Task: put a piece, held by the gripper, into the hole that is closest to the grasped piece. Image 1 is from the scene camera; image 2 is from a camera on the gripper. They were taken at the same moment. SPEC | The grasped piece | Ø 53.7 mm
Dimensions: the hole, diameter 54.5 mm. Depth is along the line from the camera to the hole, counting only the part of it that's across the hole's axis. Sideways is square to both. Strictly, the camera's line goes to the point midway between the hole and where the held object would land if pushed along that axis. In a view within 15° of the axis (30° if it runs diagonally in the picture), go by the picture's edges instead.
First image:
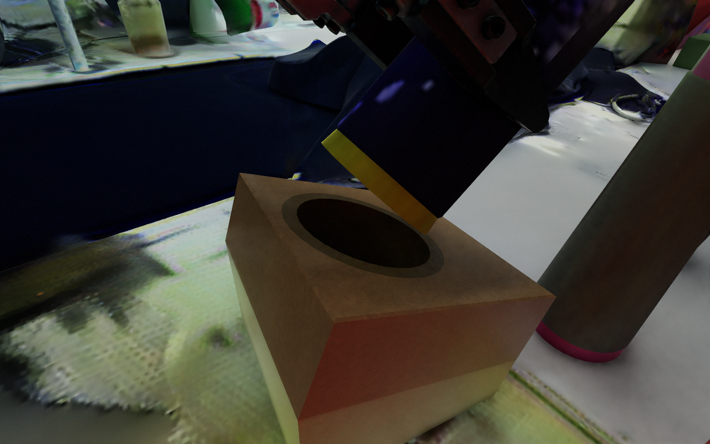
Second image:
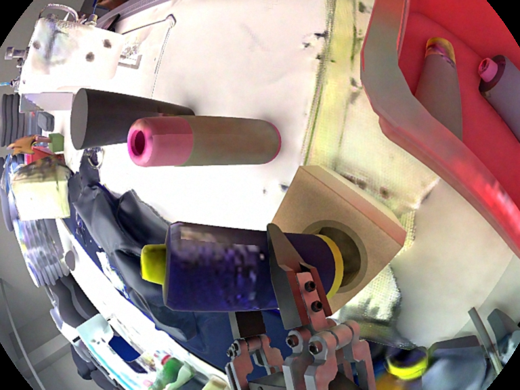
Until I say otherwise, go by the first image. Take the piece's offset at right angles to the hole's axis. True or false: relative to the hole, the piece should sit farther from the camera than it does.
False
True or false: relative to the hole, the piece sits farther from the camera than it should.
True
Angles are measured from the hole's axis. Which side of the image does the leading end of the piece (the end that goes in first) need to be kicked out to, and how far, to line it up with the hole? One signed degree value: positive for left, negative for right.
-22°
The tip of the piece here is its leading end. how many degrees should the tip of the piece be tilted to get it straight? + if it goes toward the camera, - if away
-12°
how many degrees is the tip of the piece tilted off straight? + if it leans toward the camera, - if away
+12°
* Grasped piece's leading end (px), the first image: (374, 188)
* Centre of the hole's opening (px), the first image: (364, 228)
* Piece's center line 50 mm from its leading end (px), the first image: (464, 87)
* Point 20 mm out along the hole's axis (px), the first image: (381, 182)
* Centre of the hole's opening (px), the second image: (329, 258)
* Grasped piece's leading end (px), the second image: (315, 268)
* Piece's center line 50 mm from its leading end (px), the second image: (260, 270)
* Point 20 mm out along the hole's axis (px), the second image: (317, 268)
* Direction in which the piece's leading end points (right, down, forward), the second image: [0.86, 0.19, 0.48]
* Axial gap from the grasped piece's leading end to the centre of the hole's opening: 15 mm
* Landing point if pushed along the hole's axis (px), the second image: (324, 261)
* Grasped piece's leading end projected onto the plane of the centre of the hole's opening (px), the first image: (362, 222)
